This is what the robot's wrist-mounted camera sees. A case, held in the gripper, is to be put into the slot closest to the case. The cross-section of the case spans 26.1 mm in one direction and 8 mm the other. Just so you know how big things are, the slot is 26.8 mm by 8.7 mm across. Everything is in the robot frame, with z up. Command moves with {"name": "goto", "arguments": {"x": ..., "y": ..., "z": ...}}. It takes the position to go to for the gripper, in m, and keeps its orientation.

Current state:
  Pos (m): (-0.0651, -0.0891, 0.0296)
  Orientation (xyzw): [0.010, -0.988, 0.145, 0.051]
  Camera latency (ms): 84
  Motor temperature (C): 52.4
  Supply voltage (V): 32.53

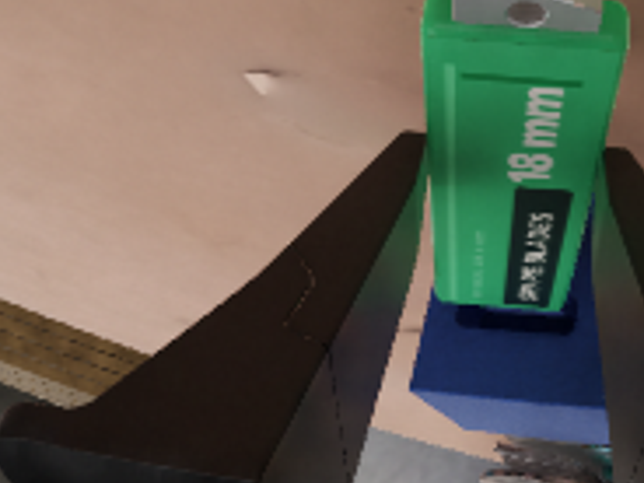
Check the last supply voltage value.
32.53 V
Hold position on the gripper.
{"name": "goto", "arguments": {"x": -0.0651, "y": -0.0891, "z": 0.0296}}
